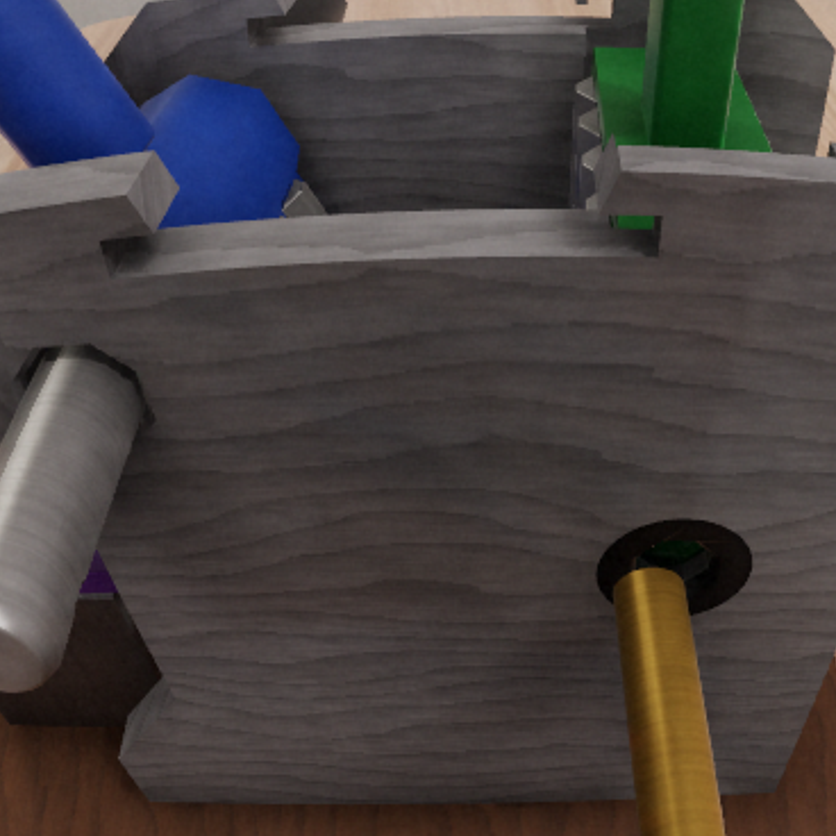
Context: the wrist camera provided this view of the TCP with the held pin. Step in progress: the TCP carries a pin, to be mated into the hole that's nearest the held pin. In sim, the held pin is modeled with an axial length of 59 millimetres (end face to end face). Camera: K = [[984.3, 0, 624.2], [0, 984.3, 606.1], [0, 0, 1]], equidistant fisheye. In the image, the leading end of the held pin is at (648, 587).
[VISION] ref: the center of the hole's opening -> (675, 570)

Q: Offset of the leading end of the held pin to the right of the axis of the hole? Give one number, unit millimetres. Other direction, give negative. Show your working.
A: Leading end at (648, 587), hole at (675, 570)
Gap along the axis ≈ 3.4 mm
Pushed straight in, it lands at (646, 563)
Its miss has a component of 28.2 px left
Scale that way ≈ 8.8 px/mm
Offset = 28.2 / 8.8 = 3.2 mm
=> -3.2

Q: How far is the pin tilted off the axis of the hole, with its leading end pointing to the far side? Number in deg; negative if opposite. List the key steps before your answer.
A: Leading end at (648, 587)
20 mm back along its center line: (669, 743)
If it were straight, that would be at (661, 746)
The difference has a component of 2.0 px to the near side
At about 4.75 px/mm, that's 2.0 / 4.75 = 0.4 mm
Its back end leans asin(0.4 / 20) = 1° that way, so its leading end points to the far side
=> +1

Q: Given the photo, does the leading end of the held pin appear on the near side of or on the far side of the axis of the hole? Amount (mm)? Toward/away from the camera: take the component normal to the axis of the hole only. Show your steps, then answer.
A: Leading end at (648, 587), hole at (675, 570)
Gap along the axis ≈ 3.4 mm
Pushed straight in, it lands at (646, 563)
Its miss has a component of 10.1 px to the near side
Scale that way ≈ 5.49 px/mm
Offset = 10.1 / 5.49 = 1.8 mm
=> 1.8 mm to the near side

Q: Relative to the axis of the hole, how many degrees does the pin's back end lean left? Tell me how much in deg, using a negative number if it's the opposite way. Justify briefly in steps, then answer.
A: Leading end at (648, 587)
20 mm back along its center line: (669, 743)
If it were straight, that would be at (661, 746)
The difference has a component of 8.5 px right
At about 10.07 px/mm, that's 8.5 / 10.07 = 0.8 mm
Its back end leans asin(0.8 / 20) = 2° that way, so its leading end points left
=> -2
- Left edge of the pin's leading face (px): (612, 591)
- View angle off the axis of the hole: 52°
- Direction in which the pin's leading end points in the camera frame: [-0.09, -0.79, 0.61]
